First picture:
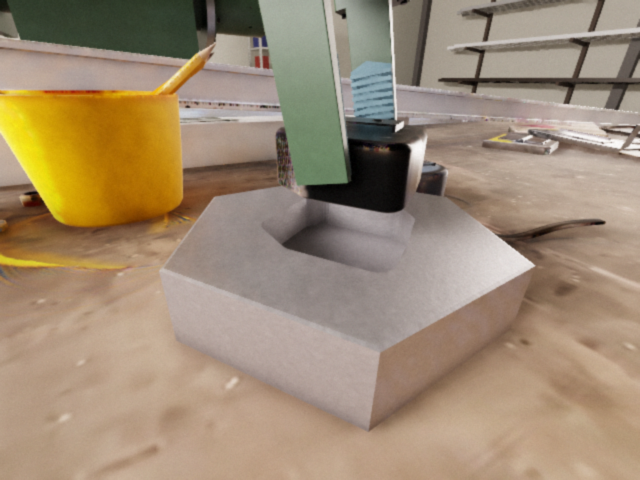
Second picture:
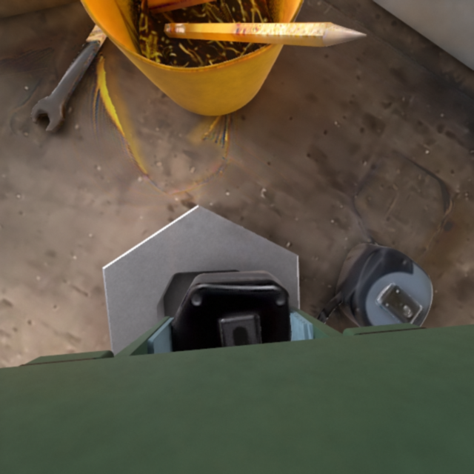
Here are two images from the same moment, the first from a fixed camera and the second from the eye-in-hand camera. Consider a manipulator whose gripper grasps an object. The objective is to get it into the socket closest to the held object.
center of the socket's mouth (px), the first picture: (341, 223)
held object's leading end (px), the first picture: (352, 183)
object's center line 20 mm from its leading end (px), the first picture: (354, 146)
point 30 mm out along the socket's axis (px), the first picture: (344, 164)
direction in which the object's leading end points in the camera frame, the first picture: [-0.01, 0.89, 0.45]
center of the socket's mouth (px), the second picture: (205, 316)
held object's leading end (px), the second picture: (231, 319)
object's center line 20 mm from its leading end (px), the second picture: (232, 332)
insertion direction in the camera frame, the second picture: [-0.05, -0.09, 0.99]
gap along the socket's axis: 15.3 mm
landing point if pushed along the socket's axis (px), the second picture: (230, 310)
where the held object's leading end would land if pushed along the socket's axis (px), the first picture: (350, 210)

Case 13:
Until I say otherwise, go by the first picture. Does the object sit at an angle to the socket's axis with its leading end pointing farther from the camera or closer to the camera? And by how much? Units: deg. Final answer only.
0.1° closer

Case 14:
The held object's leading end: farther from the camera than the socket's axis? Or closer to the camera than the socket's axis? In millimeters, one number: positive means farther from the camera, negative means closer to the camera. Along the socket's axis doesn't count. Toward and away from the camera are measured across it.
19.3

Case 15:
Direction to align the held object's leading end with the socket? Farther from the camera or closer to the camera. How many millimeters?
19.3 mm closer

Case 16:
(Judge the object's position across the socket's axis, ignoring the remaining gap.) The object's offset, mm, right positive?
4.3 mm

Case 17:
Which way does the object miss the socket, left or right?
right
